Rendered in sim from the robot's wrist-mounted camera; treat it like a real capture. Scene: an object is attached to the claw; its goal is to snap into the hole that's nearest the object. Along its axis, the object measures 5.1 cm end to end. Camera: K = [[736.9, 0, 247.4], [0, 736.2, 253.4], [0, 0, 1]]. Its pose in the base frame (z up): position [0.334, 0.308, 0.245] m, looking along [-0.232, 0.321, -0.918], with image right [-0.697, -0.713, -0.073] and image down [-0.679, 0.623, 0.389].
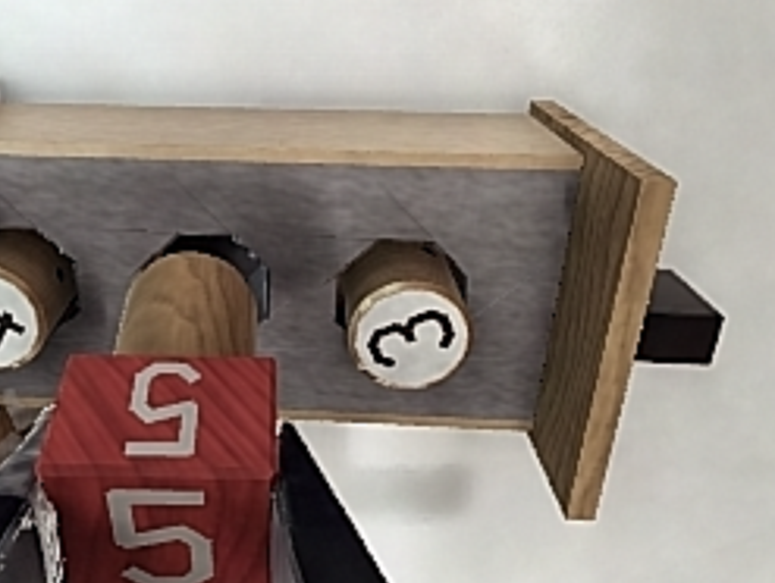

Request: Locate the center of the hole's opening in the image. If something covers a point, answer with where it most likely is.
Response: (205, 292)
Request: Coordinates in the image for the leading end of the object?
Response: (193, 296)
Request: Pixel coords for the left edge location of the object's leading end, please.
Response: (135, 283)
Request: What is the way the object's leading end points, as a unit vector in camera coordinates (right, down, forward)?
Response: [0.02, -0.60, 0.80]
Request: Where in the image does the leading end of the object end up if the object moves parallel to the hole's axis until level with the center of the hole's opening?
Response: (209, 243)
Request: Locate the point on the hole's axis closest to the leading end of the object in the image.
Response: (188, 351)
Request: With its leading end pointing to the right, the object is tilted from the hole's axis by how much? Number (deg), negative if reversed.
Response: -7
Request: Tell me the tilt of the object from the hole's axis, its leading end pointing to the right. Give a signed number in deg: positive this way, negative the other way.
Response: -7
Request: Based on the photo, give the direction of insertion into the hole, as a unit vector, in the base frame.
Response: [0.00, 0.00, -1.00]
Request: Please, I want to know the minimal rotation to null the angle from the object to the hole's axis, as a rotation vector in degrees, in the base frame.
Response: [7, 12, 0]
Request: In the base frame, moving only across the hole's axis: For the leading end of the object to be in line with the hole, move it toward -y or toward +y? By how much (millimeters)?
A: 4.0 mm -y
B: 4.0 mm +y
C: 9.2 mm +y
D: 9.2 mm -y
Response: C
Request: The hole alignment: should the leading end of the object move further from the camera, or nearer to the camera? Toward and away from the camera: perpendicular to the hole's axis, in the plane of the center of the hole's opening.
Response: Further
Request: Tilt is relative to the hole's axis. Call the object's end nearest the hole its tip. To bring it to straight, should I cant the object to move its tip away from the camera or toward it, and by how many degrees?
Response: Tip away from the camera, 12°
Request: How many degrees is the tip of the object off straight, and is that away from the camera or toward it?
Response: 12°, toward the camera
